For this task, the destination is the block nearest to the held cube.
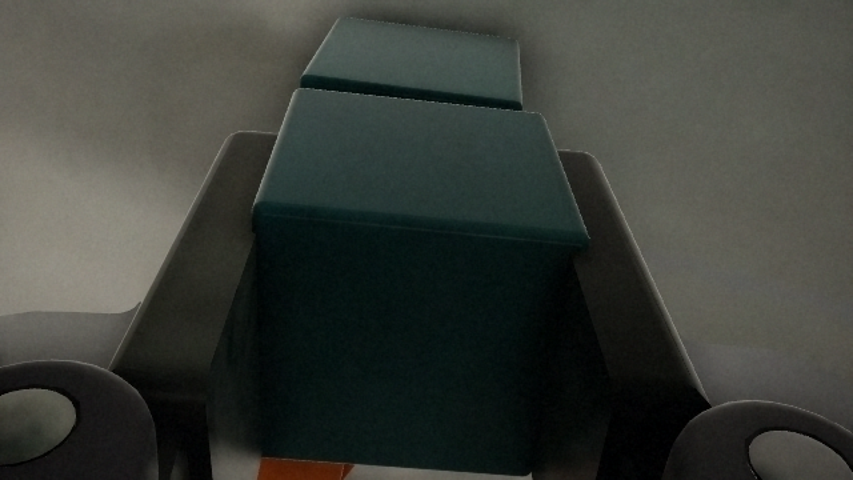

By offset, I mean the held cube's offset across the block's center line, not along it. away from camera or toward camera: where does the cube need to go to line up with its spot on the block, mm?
away from camera, 3.0 mm
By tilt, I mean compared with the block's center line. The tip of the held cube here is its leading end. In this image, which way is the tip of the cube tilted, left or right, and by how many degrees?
Left, 5 degrees
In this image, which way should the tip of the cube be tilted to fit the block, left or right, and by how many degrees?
Right, 5 degrees
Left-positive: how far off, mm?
-1.2 mm
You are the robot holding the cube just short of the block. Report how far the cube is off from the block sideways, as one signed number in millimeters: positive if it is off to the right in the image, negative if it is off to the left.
+1.2 mm
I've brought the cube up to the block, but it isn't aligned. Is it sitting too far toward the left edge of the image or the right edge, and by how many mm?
The right edge, 1.2 mm
